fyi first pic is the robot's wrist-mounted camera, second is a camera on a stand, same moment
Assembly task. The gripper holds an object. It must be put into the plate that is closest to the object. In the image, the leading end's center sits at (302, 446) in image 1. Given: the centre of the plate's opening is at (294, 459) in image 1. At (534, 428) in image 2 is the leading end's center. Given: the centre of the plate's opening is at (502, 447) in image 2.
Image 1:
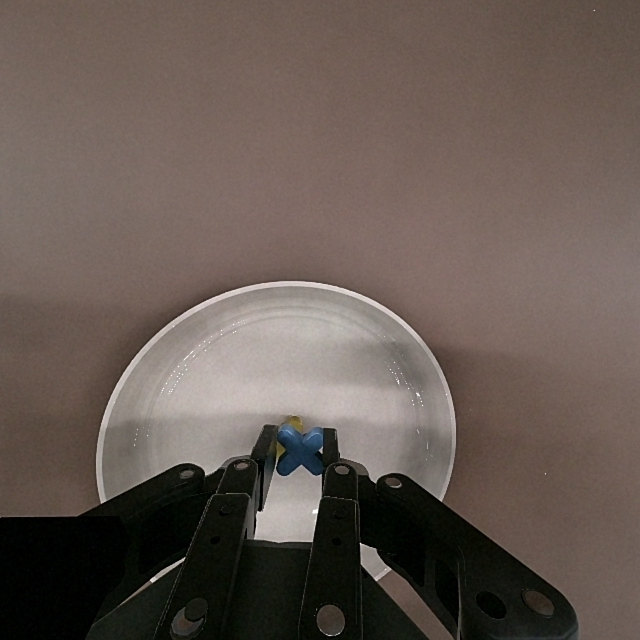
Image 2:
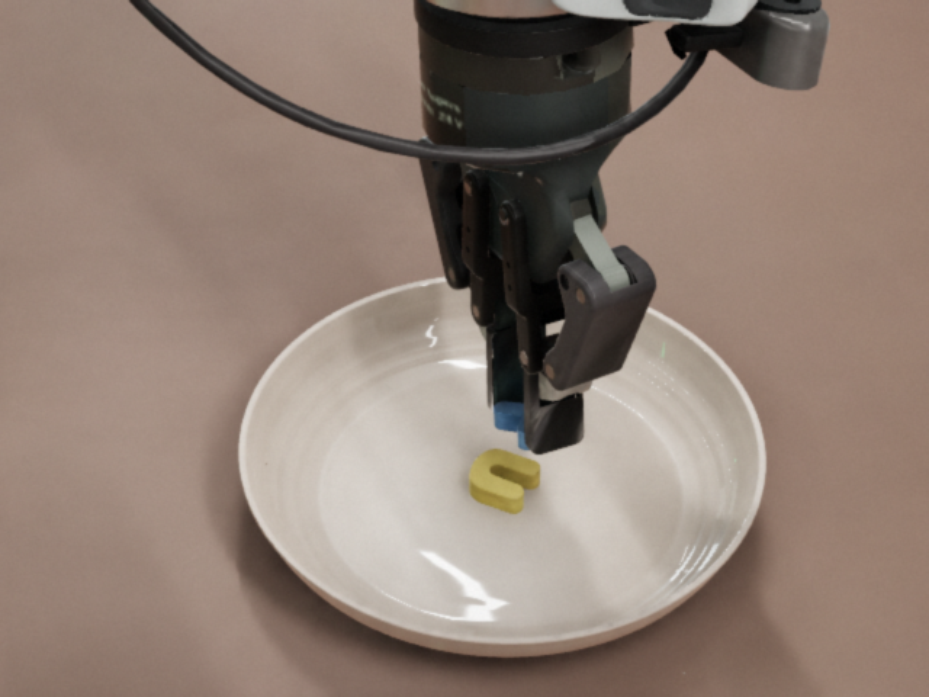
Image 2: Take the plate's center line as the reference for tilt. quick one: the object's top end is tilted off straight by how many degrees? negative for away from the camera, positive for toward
-9°

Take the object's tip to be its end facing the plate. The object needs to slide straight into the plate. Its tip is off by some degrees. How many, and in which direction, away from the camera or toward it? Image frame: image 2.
9 degrees, toward the camera.

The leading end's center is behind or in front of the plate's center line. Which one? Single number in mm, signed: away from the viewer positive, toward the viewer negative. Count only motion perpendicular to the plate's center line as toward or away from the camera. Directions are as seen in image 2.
+3

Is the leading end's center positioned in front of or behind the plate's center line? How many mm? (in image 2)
Behind, 3 mm
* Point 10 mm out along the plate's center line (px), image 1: (295, 470)
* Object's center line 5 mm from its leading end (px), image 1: (301, 451)
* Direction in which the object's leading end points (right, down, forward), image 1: [0.02, -0.08, 1.00]
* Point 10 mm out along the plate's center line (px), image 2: (502, 428)
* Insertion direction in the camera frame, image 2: [-0.01, 0.74, 0.67]
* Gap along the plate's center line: 8 mm
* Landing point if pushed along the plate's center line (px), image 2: (534, 443)
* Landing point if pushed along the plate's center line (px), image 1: (300, 438)

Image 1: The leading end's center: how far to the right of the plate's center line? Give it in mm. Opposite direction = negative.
+5

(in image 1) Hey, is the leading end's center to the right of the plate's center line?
Yes
